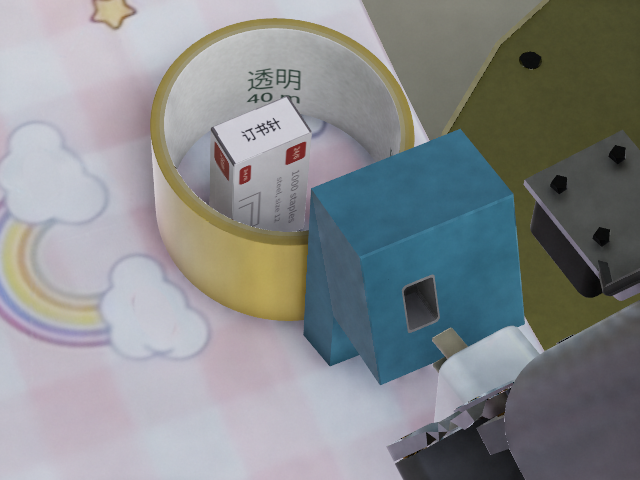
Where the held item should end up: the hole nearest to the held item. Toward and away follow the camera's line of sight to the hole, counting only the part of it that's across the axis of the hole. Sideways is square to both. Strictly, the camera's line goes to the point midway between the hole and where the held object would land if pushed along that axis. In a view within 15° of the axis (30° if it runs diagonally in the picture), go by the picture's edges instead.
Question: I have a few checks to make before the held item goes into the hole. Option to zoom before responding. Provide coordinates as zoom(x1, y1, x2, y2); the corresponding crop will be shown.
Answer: zoom(360, 210, 560, 410)
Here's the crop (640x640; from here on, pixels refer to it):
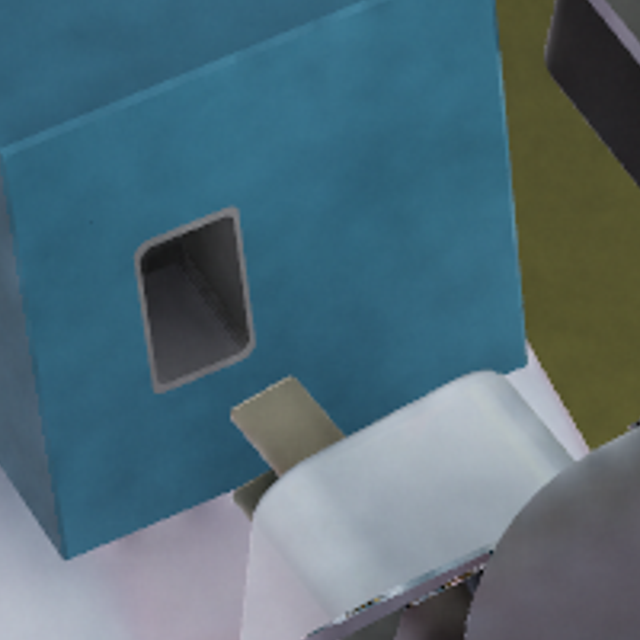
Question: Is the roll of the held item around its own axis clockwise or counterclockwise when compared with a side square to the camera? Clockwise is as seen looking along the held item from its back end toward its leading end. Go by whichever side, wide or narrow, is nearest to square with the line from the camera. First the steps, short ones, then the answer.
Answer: Across its leading end, its midline runs from (225, 451) to (292, 414)
Square to the camera, that would run from (227, 457) to (290, 408)
So it's rolled about 19° clockwise
=> clockwise
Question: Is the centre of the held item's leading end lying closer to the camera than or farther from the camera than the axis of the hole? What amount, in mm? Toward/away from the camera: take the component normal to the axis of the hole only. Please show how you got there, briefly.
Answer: Leading end at (259, 433), hole at (195, 300)
Gap along the axis ≈ 12.4 mm
Pushed straight in, it lands at (196, 346)
Its miss has a component of 37.7 px farther from the camera
Scale that way ≈ 7.45 px/mm
Offset = 37.7 / 7.45 = 5.1 mm
=> farther, 5.1 mm
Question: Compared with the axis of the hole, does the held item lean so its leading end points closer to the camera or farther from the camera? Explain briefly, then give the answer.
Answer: If it were straight, the held item would be seen about 50° from end-on
It's seen about 64° from end-on
Its back end leans 64 - 50 = 14° farther from the camera, so its leading end points closer to the camera
=> closer
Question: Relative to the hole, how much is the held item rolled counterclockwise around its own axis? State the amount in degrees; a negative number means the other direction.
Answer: +1
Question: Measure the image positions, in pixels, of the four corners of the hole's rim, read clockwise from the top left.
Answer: (138, 252), (233, 212), (250, 348), (157, 387)
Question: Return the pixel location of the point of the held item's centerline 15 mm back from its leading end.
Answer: (355, 556)
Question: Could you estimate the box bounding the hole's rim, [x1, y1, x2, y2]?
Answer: [138, 212, 250, 387]
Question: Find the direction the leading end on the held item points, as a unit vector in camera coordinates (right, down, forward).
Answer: [-0.53, -0.69, 0.50]
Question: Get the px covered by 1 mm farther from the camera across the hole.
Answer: 7.5
